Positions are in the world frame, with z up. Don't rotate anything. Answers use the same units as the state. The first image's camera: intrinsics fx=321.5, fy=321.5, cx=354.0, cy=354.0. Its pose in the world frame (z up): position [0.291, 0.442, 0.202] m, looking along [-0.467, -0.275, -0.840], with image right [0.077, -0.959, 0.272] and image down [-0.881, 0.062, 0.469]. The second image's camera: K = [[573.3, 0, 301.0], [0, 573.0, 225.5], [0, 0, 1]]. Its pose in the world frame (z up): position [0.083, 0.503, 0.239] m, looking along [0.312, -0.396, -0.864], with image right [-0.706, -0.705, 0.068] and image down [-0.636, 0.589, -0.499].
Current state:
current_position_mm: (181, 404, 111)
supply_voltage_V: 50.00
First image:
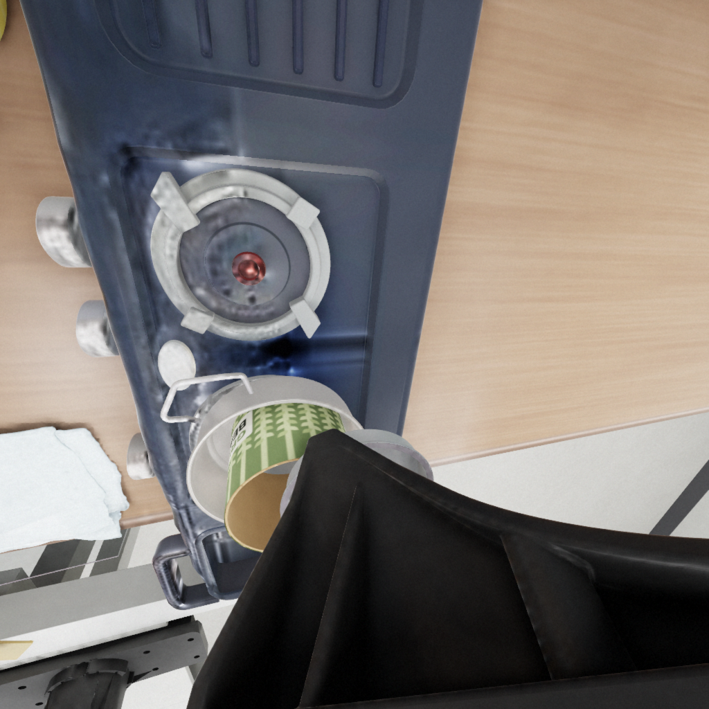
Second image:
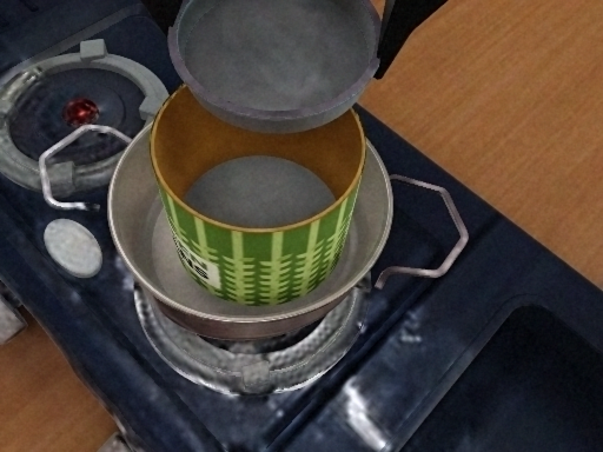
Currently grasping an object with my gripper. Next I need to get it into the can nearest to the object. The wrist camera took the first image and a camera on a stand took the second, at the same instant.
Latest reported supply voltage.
50.00 V
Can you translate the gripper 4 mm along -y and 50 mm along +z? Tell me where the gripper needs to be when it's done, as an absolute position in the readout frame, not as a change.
(181, 400, 161)
